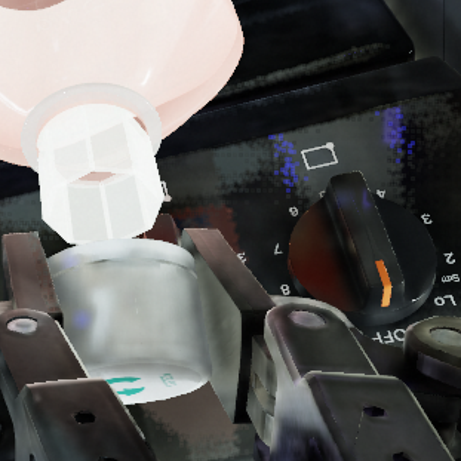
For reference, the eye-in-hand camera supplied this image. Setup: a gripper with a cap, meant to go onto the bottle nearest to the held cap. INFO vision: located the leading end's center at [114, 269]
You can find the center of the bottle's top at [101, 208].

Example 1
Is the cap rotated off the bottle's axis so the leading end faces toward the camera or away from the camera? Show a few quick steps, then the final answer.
Leading end at [114, 269]
20 mm back along its center line: [128, 368]
If it were straight, that would be at [129, 356]
The difference has a component of 15.5 px away from the camera
At about 2.95 px/mm, that's 15.5 / 2.95 = 5.3 mm
Its back end leans asin(5.3 / 20) = 15° that way, so its leading end points toward the camera
Final answer: Toward
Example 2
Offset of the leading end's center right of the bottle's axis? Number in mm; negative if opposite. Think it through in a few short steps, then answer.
Leading end at [114, 269], bottle at [101, 208]
Gap along the axis ≈ 17.0 mm
Pushed straight on, it lands at [103, 207]
Its miss has a component of 1.8 px right
Scale that way ≈ 4.69 px/mm
Offset = 1.8 / 4.69 = 0.4 mm
Final answer: 0.4
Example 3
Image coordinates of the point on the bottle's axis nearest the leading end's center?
[112, 270]
